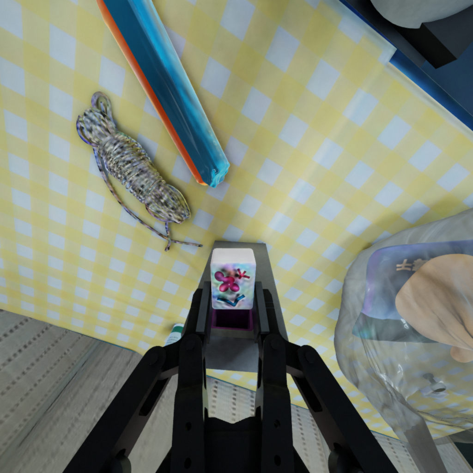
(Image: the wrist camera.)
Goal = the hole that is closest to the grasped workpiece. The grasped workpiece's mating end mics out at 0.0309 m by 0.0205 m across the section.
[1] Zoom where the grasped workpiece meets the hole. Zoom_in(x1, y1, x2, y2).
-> zoom_in(170, 230, 320, 380)
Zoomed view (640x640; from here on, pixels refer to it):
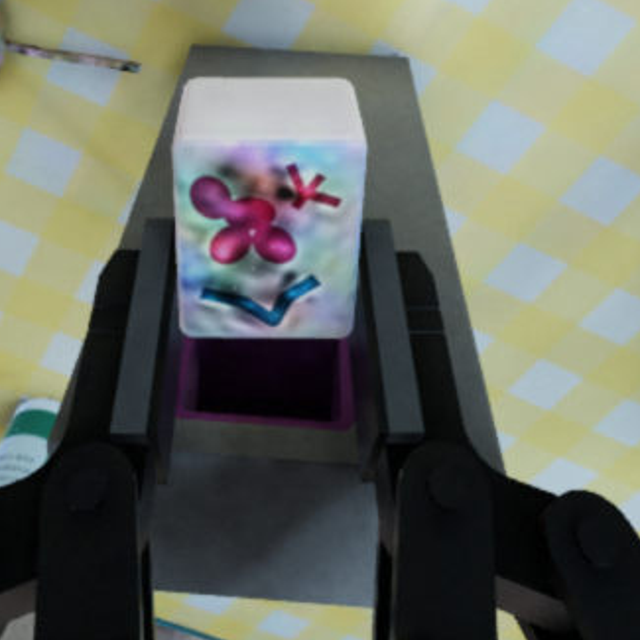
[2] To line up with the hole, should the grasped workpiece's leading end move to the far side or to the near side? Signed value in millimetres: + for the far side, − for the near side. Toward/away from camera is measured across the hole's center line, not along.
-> 4
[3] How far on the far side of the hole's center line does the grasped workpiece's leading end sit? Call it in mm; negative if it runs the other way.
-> -4
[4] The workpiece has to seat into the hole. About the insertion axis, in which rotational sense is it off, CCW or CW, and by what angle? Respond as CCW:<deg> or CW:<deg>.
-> CCW:4.4
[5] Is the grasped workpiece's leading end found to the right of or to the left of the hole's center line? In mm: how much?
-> 0 mm
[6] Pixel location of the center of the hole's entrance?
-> (264,368)
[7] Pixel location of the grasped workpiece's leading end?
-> (266,297)
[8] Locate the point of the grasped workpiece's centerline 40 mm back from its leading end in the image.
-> (273,118)
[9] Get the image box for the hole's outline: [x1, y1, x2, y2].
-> [179, 322, 341, 422]
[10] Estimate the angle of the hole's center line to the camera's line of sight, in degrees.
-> 38.0 degrees
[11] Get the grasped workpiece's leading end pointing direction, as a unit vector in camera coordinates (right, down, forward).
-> [-0.04, 0.90, 0.43]
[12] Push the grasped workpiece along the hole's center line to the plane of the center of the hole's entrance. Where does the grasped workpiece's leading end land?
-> (262,384)
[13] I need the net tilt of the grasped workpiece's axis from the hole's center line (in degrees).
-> 0.5 degrees
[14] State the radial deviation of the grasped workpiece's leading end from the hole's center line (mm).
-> 4 mm
